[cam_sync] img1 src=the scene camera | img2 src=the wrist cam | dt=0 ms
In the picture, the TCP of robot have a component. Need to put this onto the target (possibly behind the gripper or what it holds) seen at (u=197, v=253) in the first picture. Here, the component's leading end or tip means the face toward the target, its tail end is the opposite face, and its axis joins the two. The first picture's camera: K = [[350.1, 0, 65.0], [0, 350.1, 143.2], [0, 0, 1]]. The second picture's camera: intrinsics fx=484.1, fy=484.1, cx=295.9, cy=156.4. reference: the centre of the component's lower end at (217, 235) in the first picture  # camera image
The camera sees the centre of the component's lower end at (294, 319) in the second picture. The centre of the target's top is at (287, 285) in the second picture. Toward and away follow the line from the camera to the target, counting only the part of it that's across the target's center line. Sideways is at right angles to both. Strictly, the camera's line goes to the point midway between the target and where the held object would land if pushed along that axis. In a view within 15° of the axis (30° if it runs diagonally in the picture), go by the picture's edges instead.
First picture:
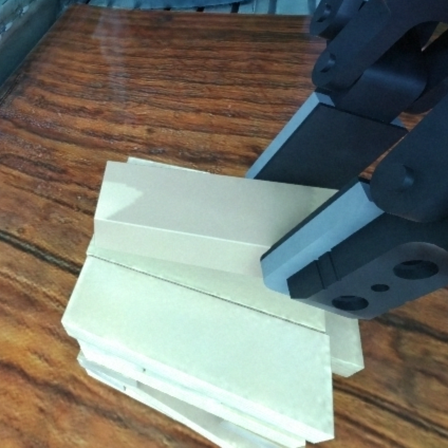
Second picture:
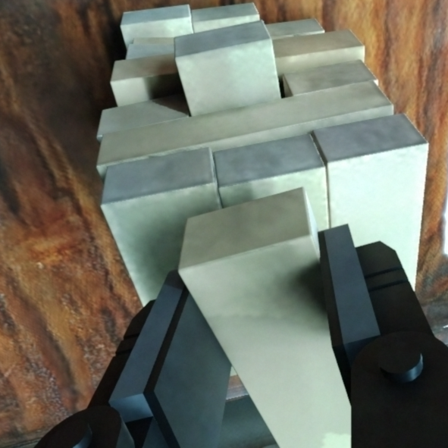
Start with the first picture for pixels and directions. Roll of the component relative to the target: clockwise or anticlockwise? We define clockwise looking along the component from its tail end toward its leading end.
Anticlockwise
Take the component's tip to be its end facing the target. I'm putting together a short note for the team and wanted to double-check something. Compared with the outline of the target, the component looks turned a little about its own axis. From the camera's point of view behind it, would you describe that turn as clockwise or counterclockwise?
Counterclockwise
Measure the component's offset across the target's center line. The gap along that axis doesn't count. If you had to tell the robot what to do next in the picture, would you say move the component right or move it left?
I'd say move it left.
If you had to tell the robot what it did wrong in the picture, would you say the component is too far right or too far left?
I'd say it's too far right.
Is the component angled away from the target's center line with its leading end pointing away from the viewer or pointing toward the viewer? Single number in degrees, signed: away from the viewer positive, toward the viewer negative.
-7
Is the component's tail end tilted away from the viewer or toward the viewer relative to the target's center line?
Away
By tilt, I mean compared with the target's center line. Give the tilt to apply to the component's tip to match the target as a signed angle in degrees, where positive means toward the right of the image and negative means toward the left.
+3°
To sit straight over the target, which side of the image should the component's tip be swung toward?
Right
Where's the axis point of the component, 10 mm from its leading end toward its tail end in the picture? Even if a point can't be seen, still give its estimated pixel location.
(225, 215)
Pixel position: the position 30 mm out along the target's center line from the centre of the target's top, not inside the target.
(207, 205)
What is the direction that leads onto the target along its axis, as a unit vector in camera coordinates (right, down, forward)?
[0.17, 0.69, 0.71]
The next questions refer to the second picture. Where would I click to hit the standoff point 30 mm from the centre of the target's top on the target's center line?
(314, 391)
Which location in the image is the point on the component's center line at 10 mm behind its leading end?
(297, 355)
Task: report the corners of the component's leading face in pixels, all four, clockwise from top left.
(185, 217), (303, 185), (372, 392), (287, 412)
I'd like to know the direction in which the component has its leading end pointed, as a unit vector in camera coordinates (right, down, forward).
[-0.08, -0.53, 0.85]
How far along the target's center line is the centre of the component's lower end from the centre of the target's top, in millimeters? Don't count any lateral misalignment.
14 mm
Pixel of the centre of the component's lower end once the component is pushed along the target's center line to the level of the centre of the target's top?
(282, 274)
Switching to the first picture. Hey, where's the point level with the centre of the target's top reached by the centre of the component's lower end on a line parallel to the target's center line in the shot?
(212, 256)
